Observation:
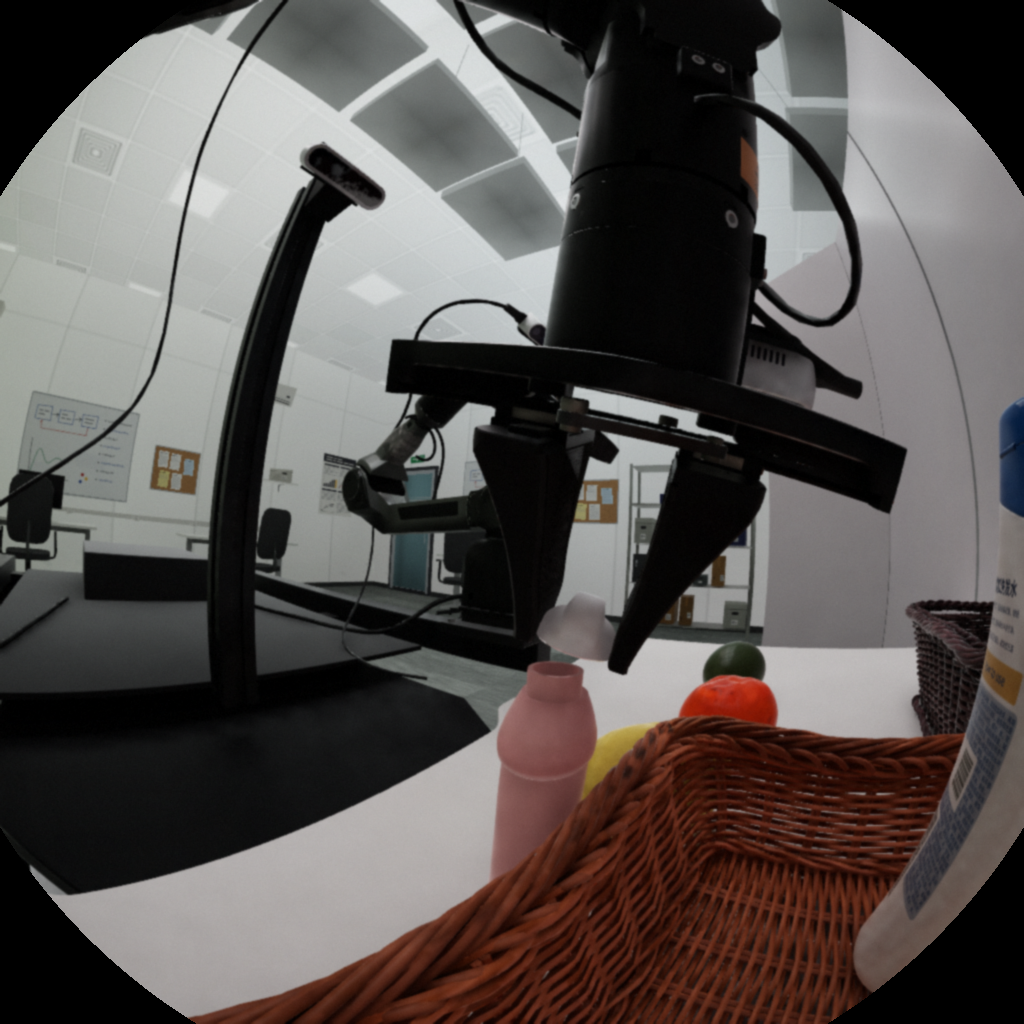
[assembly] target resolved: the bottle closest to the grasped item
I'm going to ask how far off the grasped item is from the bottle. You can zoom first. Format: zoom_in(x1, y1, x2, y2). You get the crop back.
zoom_in(500, 580, 640, 720)
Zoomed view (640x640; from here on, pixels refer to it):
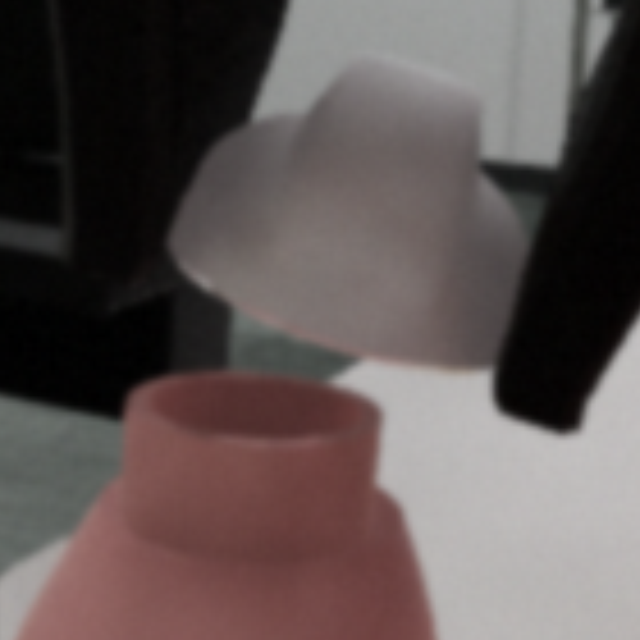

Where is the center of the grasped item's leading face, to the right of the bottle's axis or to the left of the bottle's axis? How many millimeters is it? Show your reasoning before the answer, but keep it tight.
Leading end at [334, 303], bottle at [254, 406]
Gap along the axis ≈ 6.6 mm
Pushed straight on, it lands at [327, 384]
Its miss has a component of 71.0 px to the right
Scale that way ≈ 13.21 px/mm
Offset = 71.0 / 13.21 = 5.4 mm
So: right, 5.4 mm

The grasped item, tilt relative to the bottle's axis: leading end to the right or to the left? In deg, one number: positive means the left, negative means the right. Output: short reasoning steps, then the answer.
Leading end at [334, 303]
10 mm back along its center line: [379, 184]
If it were straight, that would be at [343, 177]
The difference has a component of 35.7 px to the right
At about 13.05 px/mm, that's 35.7 / 13.05 = 2.7 mm
Its upper end leans asin(2.7 / 10) = 16° that way, so its leading end points to the left
So: 16

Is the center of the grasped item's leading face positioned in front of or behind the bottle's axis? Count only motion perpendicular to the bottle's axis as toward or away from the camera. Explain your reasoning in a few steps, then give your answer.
Leading end at [334, 303], bottle at [254, 406]
Gap along the axis ≈ 6.6 mm
Pushed straight on, it lands at [327, 384]
Its miss has a component of 26.9 px away from the viewer
Scale that way ≈ 3.63 px/mm
Offset = 26.9 / 3.63 = 7.4 mm
So: behind

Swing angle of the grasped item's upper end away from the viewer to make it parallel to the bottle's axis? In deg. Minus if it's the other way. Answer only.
1
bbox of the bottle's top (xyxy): [127, 371, 382, 445]
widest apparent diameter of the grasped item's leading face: 363 px
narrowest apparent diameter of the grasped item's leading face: 86 px
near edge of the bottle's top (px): [248, 445]
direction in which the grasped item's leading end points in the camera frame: [-0.32, 0.95, -0.02]
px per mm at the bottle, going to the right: 13.5
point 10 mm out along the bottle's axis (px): [264, 277]
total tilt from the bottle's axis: 16°
